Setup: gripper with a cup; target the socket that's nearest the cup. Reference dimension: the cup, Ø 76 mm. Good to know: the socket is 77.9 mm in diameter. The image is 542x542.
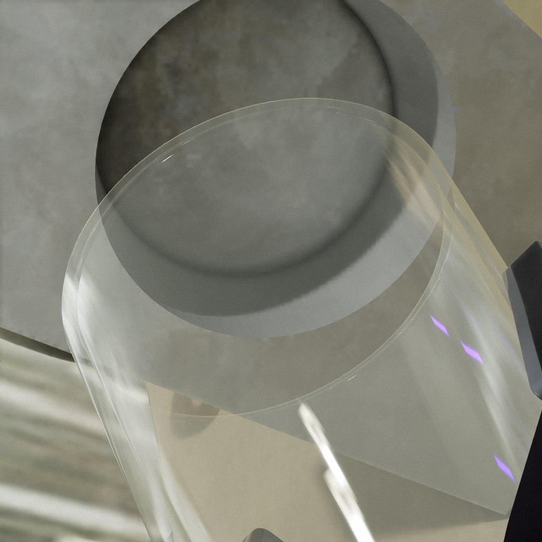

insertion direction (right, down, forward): [-0.26, -0.45, 0.85]
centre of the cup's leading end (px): (272, 286)
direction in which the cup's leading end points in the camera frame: [-0.34, -0.62, 0.70]
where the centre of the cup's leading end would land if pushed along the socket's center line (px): (247, 240)

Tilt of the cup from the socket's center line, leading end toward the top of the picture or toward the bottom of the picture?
up

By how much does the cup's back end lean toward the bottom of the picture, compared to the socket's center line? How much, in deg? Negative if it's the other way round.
13

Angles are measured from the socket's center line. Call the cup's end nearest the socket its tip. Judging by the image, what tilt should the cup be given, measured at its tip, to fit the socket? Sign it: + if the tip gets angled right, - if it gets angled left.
5°

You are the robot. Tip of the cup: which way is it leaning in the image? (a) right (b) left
b
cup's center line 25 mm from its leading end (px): (323, 384)

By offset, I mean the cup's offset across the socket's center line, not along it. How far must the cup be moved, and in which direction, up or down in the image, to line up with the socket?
13.0 mm up

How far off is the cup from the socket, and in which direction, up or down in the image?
13.0 mm down
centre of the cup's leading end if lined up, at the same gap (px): (319, 218)
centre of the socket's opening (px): (287, 179)
